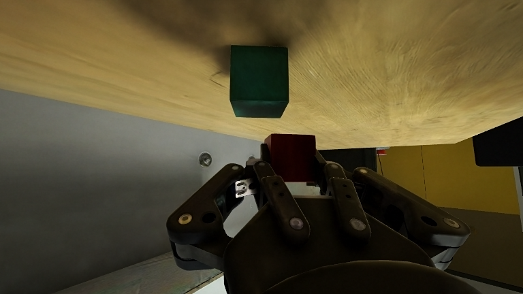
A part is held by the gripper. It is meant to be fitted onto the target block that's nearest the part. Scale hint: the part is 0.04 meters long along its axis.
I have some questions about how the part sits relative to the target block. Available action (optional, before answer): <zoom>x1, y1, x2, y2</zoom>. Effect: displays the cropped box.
<zoom>200, 20, 420, 240</zoom>
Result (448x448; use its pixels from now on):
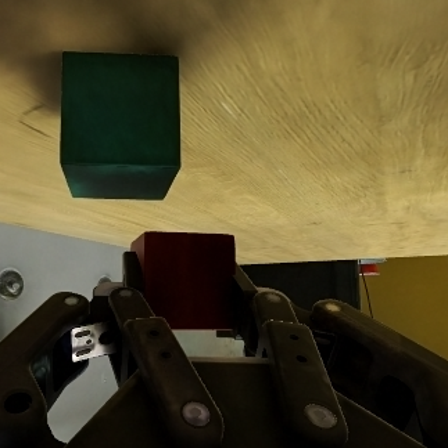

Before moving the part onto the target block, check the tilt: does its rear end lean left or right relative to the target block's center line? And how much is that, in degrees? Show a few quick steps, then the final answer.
Leading end at [177, 238]
30 mm back along its center line: [177, 304]
If it were straight, that would be at [177, 304]
The difference has a component of 0.3 px left
At about 2.24 px/mm, that's 0.3 / 2.24 = 0.1 mm
Its rear end leans asin(0.1 / 30) = 0° that way
So: 0°

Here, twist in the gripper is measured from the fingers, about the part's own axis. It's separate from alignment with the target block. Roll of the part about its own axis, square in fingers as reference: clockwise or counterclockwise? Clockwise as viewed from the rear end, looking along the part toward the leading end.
clockwise

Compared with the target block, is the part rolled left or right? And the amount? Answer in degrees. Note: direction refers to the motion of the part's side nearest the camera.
right, 5°

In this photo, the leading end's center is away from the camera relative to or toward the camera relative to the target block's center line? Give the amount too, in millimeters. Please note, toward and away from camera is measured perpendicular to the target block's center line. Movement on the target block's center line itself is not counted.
toward, 1.6 mm
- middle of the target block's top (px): [119, 185]
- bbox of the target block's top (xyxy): [59, 165, 182, 200]
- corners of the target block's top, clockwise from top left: [59, 165], [182, 168], [164, 200], [71, 198]
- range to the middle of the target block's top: 17.6 cm
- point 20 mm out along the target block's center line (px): [118, 226]
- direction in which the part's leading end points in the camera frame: [0.01, -0.99, 0.10]
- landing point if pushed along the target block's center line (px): [177, 184]
